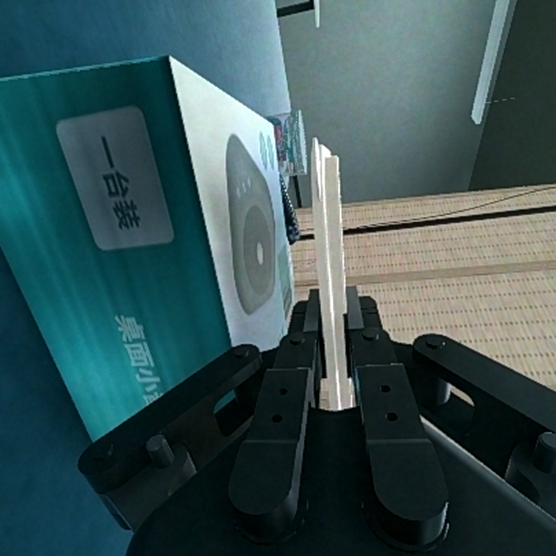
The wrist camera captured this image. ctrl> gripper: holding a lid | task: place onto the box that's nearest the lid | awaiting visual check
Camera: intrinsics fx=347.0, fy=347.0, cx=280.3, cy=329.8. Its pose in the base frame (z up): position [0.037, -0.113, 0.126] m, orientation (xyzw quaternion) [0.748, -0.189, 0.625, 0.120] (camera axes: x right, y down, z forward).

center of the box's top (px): (268, 267)
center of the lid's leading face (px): (329, 267)
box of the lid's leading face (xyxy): [305, 140, 336, 466]
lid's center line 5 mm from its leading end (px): (337, 267)
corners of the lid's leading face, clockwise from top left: (305, 140), (325, 152), (336, 307), (335, 466)
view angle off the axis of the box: 78°
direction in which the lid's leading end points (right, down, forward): [-0.98, 0.06, 0.19]
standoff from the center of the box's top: 34.7 mm
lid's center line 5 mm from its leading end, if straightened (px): (337, 267)
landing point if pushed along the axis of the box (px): (273, 272)
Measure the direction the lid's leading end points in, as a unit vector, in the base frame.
[0.00, 0.00, -1.00]
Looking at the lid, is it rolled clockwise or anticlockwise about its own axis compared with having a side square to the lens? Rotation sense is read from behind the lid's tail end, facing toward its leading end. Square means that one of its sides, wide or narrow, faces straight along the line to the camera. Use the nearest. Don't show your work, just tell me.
anticlockwise
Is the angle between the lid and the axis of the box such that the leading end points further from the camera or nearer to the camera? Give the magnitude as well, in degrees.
0°
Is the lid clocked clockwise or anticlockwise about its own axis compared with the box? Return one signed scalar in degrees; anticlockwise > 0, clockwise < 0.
0
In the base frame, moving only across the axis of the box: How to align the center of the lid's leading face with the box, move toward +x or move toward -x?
-x
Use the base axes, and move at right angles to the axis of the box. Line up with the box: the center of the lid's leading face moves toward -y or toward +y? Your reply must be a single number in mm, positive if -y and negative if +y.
-7.0
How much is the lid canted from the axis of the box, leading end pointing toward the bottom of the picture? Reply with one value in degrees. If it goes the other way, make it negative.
0
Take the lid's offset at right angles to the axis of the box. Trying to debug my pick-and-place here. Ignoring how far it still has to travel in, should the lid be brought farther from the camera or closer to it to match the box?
Closer
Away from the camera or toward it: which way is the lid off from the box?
away
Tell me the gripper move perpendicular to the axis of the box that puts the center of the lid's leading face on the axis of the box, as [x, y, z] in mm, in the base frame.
[-12.3, 7.0, 0.0]
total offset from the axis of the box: 14.2 mm
